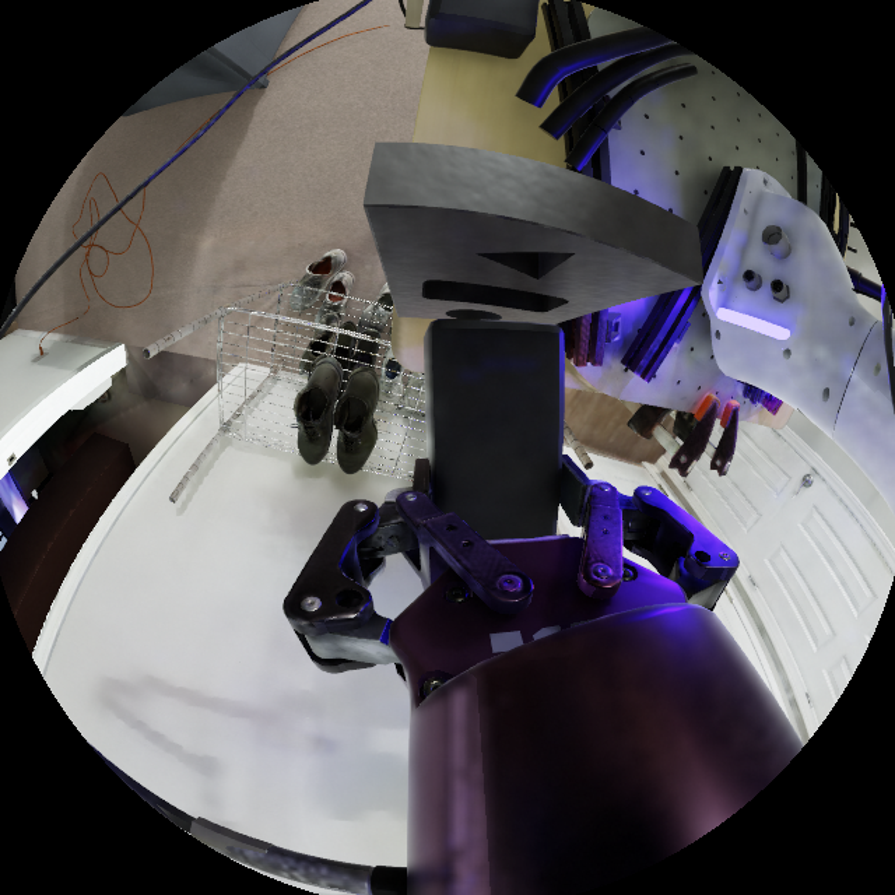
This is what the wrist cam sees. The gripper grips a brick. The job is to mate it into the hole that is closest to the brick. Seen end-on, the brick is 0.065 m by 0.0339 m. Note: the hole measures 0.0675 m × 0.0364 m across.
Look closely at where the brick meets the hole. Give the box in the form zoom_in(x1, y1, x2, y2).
zoom_in(260, 180, 700, 620)
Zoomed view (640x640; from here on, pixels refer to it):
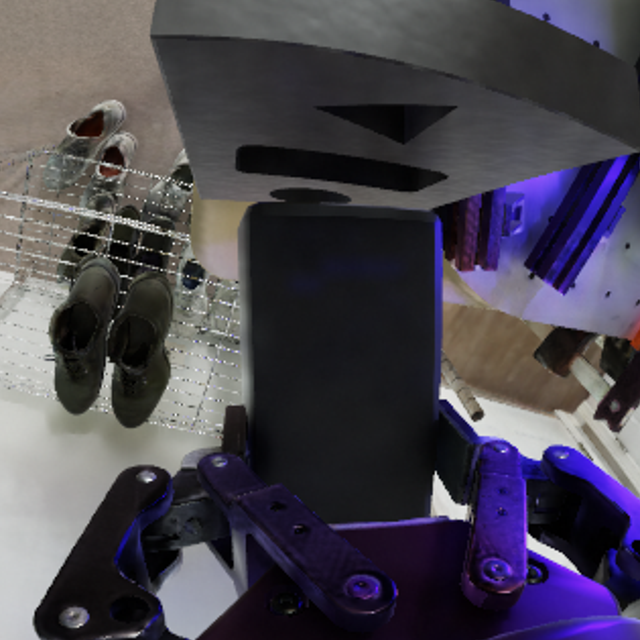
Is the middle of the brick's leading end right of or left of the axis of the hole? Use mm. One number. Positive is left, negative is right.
0
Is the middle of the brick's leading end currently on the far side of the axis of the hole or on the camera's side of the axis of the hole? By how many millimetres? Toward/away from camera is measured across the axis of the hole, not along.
Hard to tell from this view: somewhere between 0 mm and 12 mm to the far side. A closer look or another angle would help.
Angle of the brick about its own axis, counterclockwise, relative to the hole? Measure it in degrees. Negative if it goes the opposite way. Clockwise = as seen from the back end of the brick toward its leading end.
-3
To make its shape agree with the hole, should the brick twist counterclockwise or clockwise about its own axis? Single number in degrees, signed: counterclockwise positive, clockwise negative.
+3
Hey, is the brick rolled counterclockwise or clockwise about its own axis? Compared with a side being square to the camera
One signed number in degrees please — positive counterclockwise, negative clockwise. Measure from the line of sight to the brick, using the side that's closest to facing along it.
-17
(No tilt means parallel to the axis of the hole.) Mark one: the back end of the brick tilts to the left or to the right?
right
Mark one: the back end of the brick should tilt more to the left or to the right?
left
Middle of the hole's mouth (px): (338, 169)
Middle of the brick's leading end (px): (336, 210)
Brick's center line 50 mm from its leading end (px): (339, 357)
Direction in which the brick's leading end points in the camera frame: [-0.02, -0.98, -0.20]
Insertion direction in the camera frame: [0.07, -0.97, -0.22]
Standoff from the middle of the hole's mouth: 13 mm
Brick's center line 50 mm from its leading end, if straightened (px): (325, 356)
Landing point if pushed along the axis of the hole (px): (339, 172)
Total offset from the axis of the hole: 3 mm
